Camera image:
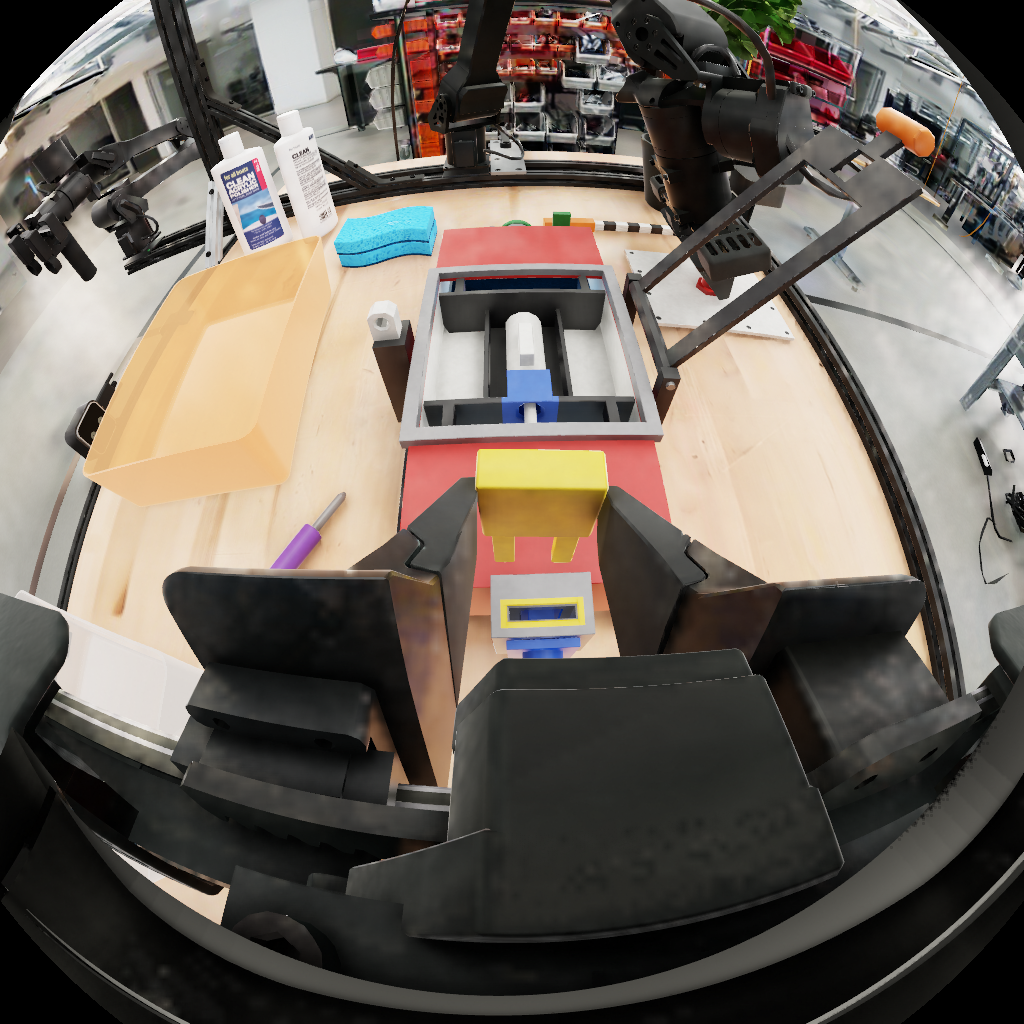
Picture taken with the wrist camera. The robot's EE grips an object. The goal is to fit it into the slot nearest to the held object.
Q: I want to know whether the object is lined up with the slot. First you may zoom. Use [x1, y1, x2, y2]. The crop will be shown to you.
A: [420, 390, 690, 660]
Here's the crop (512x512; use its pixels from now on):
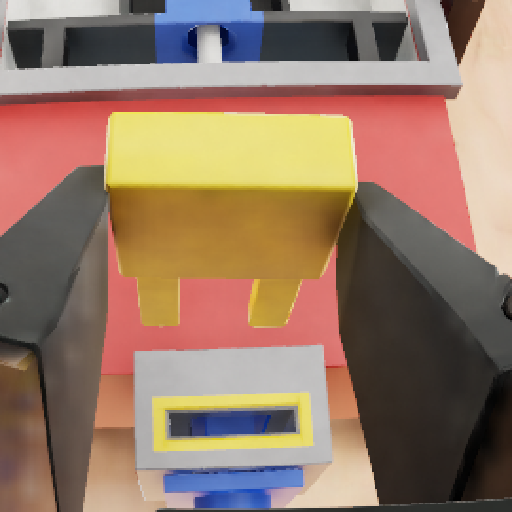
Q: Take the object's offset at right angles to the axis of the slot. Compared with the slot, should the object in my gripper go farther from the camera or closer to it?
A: It should go closer to the camera.
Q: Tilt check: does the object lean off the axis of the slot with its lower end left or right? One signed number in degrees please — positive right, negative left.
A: 0
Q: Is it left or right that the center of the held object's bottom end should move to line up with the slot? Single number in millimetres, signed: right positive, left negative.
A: 6.5
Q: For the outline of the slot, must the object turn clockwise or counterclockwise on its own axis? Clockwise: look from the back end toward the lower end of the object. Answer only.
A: counterclockwise
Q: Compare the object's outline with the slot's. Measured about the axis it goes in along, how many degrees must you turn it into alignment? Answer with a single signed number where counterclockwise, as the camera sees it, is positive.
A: +2 degrees
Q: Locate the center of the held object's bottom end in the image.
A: (213, 323)
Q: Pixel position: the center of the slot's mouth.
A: (232, 422)
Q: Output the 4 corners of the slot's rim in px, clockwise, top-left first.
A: (165, 409), (297, 404), (300, 434), (166, 439)
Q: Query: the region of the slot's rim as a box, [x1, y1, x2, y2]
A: [165, 404, 300, 439]
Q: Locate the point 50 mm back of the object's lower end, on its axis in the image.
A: (227, 191)
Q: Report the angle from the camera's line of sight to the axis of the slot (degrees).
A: 14°
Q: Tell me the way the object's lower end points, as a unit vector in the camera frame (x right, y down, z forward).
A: [0.01, 0.44, 0.90]
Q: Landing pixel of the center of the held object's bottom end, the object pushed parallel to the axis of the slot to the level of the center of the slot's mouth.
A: (209, 370)
